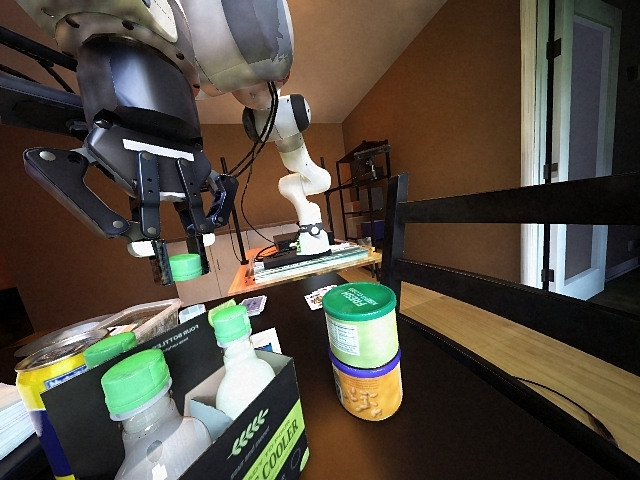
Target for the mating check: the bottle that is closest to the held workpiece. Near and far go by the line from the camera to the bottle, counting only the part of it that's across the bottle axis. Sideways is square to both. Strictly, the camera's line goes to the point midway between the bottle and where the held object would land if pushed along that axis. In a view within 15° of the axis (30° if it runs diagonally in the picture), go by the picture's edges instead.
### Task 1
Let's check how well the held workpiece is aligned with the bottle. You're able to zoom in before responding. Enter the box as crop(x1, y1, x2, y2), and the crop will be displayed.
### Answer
crop(150, 230, 250, 330)
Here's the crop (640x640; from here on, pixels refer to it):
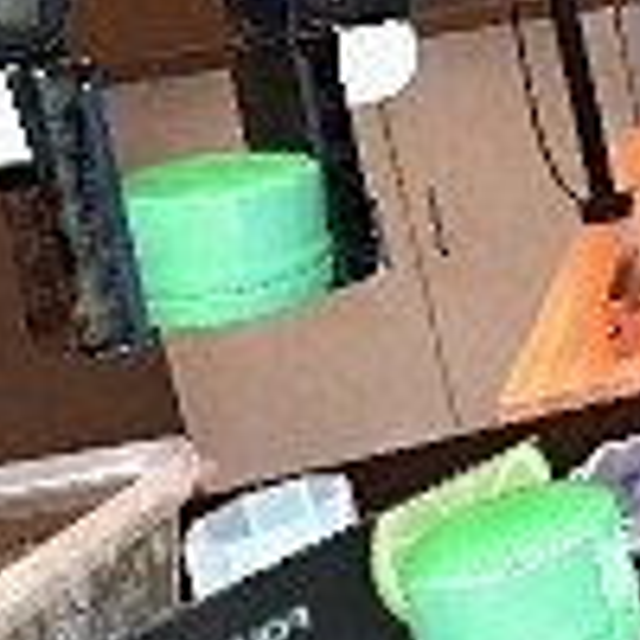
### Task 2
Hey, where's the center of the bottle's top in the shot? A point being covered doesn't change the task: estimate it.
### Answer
(267, 509)
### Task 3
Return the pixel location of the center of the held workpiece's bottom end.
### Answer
(226, 292)
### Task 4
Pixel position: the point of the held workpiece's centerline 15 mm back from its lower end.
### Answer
(215, 189)
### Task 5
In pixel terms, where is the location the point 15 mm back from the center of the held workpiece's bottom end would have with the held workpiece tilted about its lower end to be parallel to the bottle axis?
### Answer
(200, 189)
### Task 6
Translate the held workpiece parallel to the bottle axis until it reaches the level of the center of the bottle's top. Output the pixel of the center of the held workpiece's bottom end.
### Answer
(282, 507)
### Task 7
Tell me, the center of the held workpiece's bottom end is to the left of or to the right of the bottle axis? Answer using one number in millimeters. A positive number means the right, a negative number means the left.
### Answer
+1.7
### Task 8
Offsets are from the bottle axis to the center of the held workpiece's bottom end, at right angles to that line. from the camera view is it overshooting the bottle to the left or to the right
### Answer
to the right
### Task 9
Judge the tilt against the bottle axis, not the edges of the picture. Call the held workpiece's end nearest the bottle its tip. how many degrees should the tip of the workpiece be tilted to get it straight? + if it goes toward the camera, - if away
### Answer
+7.7°
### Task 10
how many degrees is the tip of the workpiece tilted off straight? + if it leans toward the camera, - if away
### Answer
-7.7°
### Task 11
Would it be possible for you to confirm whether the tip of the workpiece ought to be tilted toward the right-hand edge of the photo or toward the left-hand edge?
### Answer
It ought to be tilted toward the right-hand edge.
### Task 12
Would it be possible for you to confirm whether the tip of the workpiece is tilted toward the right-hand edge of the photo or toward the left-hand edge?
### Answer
It is tilted toward the left-hand edge.
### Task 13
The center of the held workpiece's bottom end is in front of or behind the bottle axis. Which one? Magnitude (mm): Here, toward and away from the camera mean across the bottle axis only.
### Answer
Unclear from this view: somewhere between 3.0 mm in front and 9.0 mm behind. A closer look or another angle would help.
